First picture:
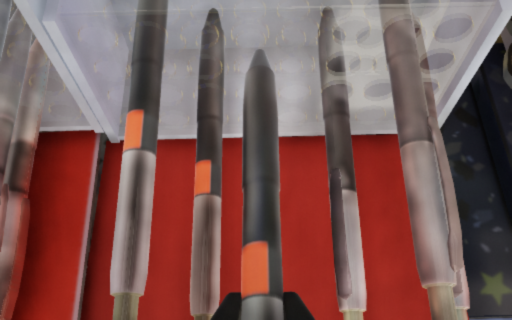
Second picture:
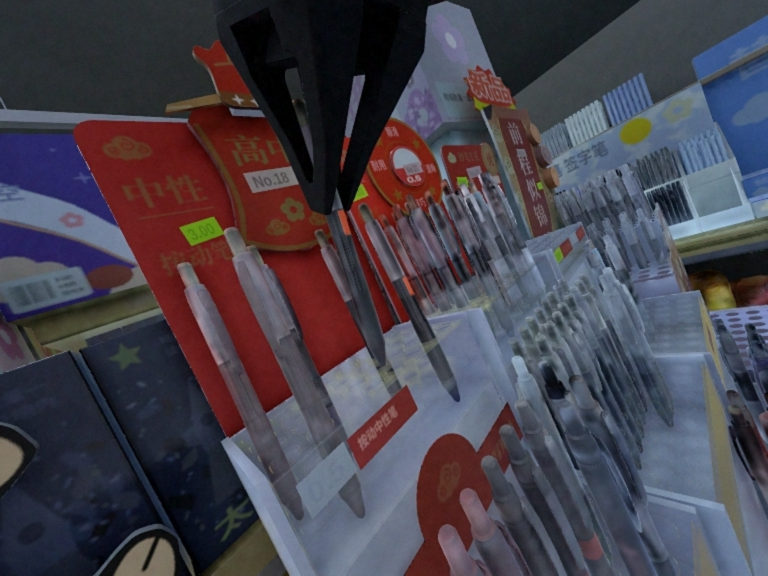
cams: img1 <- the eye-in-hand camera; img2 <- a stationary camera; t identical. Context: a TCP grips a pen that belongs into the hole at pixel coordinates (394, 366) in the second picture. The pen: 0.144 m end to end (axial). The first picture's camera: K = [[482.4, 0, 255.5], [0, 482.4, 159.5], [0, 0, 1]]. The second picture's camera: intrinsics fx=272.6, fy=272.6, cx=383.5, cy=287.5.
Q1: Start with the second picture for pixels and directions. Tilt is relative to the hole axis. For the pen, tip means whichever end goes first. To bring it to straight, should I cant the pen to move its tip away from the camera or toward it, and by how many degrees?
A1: Tip toward the camera, 7°
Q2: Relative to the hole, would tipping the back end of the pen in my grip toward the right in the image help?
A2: No
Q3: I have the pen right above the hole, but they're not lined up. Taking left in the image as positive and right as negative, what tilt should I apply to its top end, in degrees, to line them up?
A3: 6°
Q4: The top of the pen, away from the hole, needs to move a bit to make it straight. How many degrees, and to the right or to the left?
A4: 6° to the left
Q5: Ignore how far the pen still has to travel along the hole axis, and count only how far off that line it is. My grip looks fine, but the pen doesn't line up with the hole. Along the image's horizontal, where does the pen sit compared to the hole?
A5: To the left of it.
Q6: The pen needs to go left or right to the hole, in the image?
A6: Right
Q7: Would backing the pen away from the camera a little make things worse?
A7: Yes
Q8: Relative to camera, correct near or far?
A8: Near
